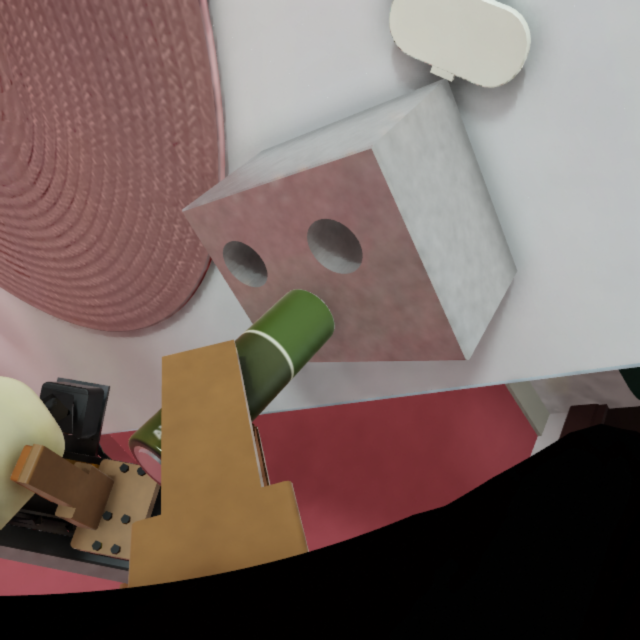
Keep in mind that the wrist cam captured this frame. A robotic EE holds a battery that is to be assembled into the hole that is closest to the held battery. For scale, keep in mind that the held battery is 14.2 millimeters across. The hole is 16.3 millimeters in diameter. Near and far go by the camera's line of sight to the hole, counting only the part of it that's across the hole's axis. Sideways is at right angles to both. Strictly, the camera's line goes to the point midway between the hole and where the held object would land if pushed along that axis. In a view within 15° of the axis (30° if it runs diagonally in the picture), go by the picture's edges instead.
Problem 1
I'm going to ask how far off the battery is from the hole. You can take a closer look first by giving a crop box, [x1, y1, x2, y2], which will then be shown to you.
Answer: [120, 140, 430, 450]
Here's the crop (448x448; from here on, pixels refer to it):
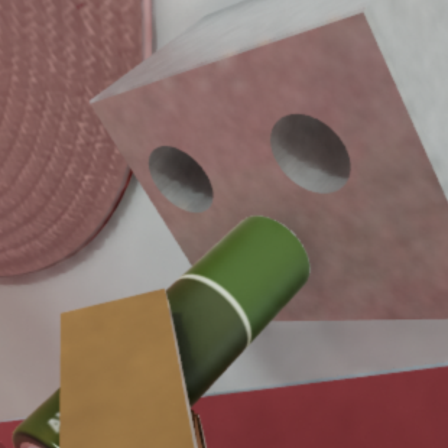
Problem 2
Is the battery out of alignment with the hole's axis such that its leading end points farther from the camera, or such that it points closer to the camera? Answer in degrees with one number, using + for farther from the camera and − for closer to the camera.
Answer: 0
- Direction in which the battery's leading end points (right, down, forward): [0.55, -0.57, 0.61]
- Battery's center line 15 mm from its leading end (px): (223, 302)
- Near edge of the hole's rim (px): (331, 129)
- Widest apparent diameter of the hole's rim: 92 px
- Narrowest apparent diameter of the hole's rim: 64 px
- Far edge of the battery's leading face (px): (262, 263)
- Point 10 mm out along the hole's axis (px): (280, 186)
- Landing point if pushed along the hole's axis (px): (341, 175)
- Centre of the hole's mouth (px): (309, 154)
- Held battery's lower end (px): (279, 246)
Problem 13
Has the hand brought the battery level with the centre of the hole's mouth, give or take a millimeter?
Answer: No
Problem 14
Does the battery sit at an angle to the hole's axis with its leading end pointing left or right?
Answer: Right
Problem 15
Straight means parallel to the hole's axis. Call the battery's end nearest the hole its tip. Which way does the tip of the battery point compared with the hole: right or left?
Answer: Right
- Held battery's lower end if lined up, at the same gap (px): (245, 223)
